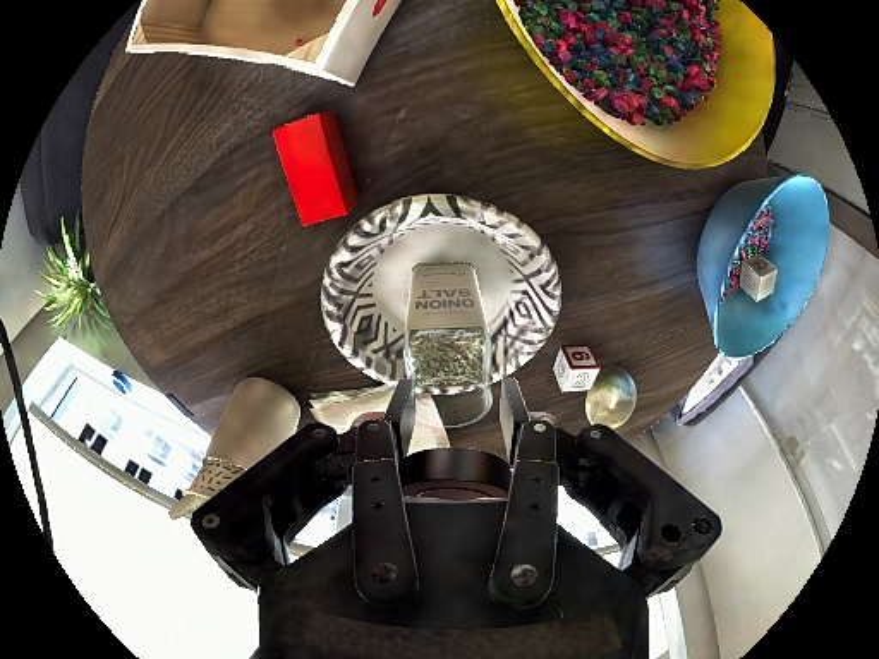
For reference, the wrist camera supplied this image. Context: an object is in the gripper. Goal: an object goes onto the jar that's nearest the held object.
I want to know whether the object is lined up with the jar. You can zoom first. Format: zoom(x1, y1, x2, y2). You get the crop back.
zoom(340, 340, 570, 570)
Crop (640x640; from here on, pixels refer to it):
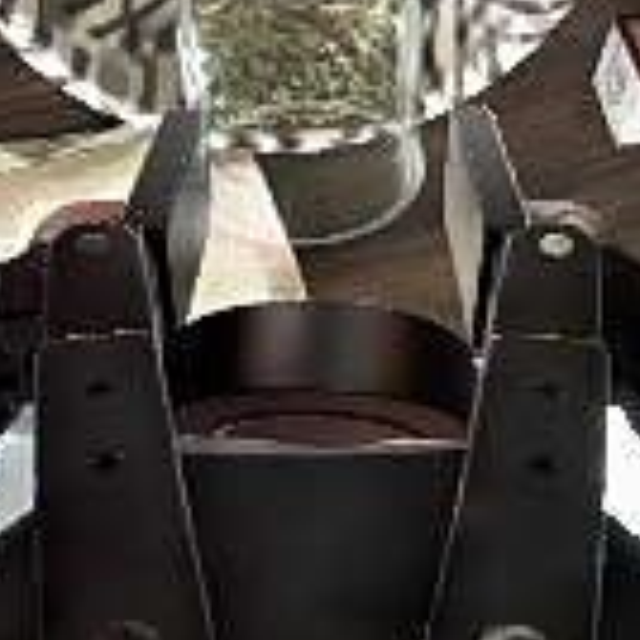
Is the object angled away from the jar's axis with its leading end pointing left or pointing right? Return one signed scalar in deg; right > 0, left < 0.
5
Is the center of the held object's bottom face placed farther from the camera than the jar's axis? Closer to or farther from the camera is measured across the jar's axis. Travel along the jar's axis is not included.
yes
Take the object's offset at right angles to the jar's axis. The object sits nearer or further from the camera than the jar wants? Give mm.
Further, 2.6 mm.
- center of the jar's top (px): (305, 180)
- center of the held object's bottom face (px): (319, 373)
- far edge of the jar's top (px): (309, 245)
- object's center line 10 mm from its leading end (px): (315, 437)
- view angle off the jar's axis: 52 degrees
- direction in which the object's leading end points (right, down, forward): [0.07, -0.62, 0.78]
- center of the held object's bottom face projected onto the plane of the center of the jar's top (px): (309, 189)
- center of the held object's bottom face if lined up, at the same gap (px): (314, 365)
